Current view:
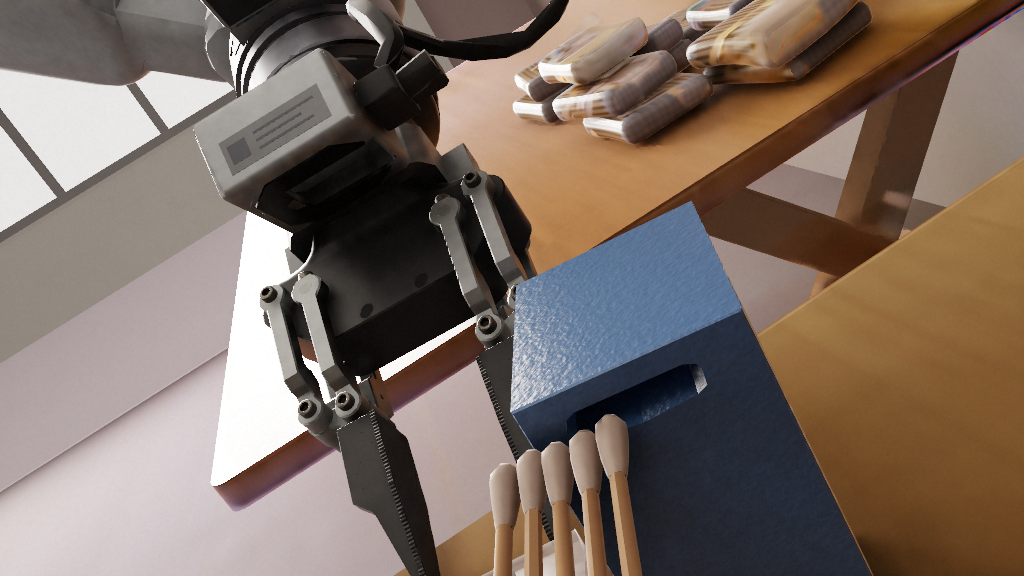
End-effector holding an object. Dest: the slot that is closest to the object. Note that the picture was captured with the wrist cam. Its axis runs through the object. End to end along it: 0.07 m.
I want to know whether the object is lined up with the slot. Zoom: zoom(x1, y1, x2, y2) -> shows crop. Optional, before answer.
zoom(340, 86, 830, 576)
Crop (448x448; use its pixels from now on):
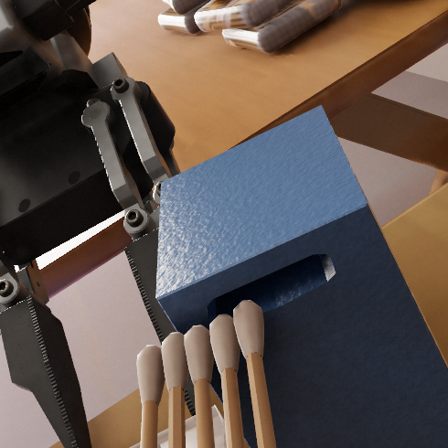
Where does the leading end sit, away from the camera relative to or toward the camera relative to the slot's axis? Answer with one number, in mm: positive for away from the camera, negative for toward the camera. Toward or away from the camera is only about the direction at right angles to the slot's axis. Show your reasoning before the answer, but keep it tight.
Leading end at [201, 327], slot at [271, 292]
Gap along the axis ≈ 3.1 mm
Pushed straight in, it lands at [200, 316]
Its miss has a component of 17.2 px away from the camera
Scale that way ≈ 5.41 px/mm
Offset = 17.2 / 5.41 = 3.2 mm
Answer: +3.2
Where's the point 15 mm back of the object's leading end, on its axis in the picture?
[204, 388]
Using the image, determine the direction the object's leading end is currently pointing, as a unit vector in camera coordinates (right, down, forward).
[0.02, -0.41, 0.91]
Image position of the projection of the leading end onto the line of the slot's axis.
[273, 302]
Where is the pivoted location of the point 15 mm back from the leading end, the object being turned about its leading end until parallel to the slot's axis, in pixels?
[203, 388]
